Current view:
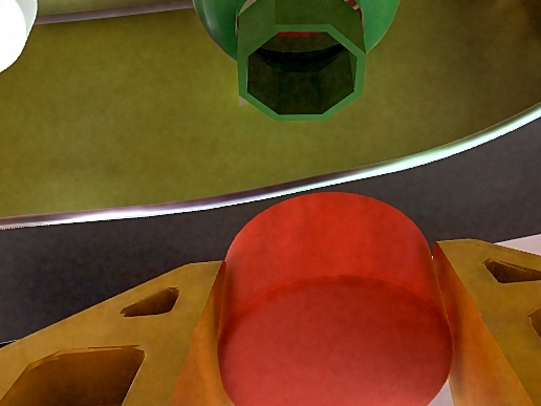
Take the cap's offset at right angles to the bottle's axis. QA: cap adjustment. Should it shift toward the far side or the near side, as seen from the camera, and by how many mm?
Near side, 5.1 mm

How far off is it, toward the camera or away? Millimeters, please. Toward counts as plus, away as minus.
-5.1 mm

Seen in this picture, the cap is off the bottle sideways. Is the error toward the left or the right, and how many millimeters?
Toward the right, 2.0 mm

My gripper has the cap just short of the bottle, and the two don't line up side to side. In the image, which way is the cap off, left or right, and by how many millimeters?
Right, 2.0 mm

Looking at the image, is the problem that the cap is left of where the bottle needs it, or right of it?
It's right of it.

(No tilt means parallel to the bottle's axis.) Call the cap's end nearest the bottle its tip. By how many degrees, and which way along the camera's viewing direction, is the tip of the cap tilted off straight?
11° away from the camera

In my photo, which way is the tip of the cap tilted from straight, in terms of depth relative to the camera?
Away from the camera

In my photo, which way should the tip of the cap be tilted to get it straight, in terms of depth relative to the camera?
Toward the camera
